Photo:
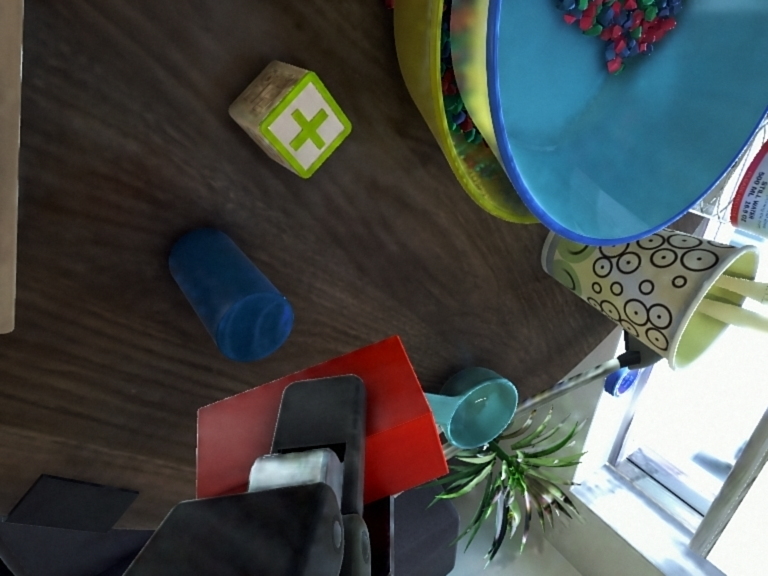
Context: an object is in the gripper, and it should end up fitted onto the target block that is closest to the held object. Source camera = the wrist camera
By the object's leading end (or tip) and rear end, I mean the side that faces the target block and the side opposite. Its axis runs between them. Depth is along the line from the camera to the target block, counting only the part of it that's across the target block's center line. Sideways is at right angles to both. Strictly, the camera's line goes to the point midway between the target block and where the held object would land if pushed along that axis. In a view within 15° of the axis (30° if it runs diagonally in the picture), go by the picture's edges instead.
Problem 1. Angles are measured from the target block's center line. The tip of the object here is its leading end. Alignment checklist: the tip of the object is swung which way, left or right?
right
